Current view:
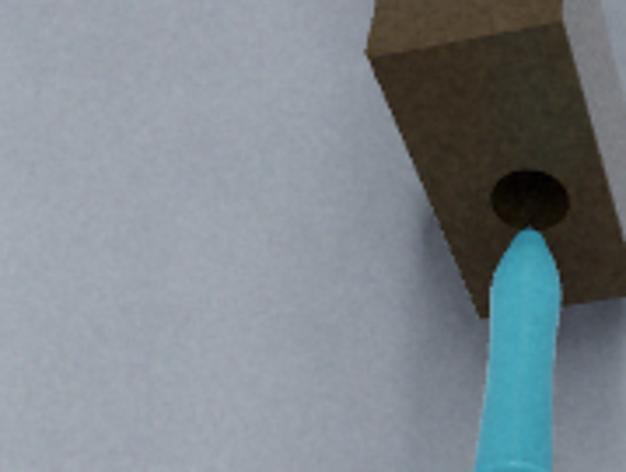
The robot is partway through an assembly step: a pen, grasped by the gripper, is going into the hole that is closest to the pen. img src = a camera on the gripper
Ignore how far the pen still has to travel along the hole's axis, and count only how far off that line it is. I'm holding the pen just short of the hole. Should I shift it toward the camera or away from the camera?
I should shift it toward the camera.
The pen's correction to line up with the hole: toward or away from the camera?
Toward
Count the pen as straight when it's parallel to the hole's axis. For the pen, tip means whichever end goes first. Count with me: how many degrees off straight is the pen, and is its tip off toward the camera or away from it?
4 degrees, away from the camera.
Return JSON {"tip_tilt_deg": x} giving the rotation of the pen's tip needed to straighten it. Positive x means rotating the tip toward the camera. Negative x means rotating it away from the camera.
{"tip_tilt_deg": 4}
